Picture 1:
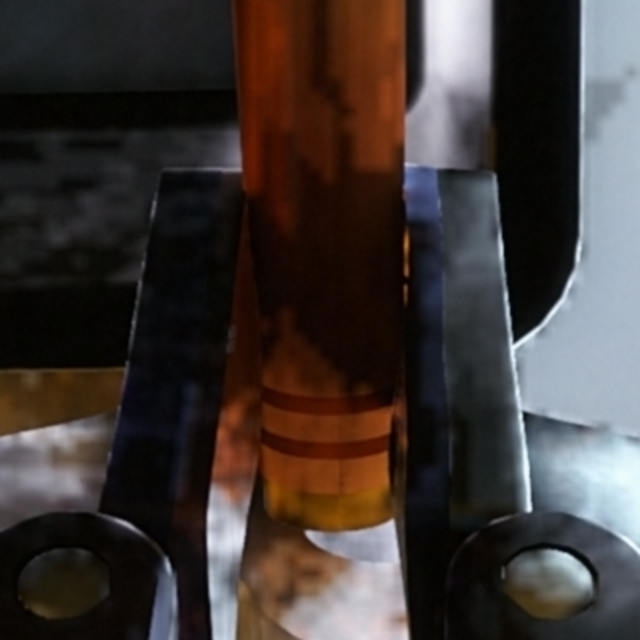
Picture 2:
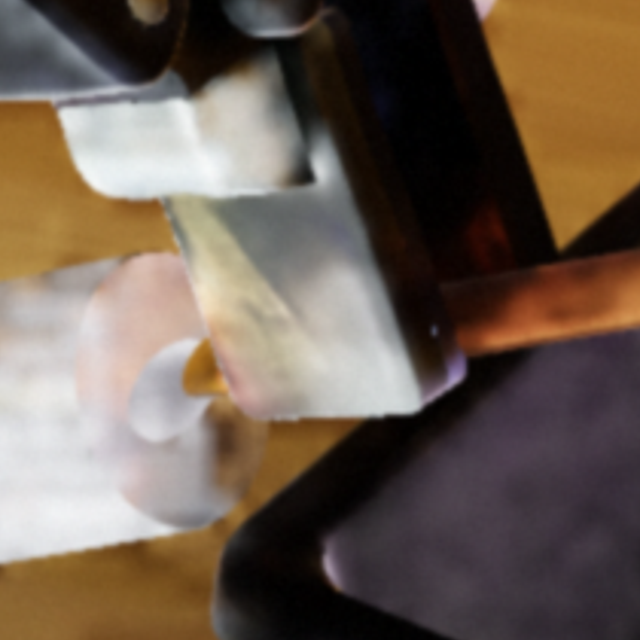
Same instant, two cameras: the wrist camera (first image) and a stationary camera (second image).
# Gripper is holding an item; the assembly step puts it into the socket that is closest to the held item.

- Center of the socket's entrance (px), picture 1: (387, 524)
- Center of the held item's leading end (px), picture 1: (333, 509)
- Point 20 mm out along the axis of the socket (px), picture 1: (385, 349)
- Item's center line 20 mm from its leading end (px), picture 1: (328, 330)
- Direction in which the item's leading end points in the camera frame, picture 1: [0.04, 0.84, 0.53]
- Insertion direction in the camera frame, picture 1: [0.04, 0.84, 0.54]
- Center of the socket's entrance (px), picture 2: (173, 390)
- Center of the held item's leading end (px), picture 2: (213, 362)
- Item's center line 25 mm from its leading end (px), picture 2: (412, 327)
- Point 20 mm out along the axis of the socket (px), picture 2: (330, 360)
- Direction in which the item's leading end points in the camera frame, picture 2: [-0.72, 0.12, 0.68]
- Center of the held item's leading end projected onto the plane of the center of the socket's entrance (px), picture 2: (198, 365)
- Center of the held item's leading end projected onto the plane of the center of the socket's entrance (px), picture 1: (334, 526)

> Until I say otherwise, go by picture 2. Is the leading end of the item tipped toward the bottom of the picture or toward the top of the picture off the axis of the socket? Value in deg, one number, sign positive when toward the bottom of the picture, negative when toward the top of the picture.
-0.7

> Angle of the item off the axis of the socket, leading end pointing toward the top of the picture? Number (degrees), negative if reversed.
0.7

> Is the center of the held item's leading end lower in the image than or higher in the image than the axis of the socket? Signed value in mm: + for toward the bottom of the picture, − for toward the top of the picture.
-2

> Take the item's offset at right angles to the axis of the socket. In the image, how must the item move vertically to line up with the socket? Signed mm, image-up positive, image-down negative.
-2 mm

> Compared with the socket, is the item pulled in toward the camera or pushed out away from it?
Pushed out

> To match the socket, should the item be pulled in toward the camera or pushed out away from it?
Pulled in
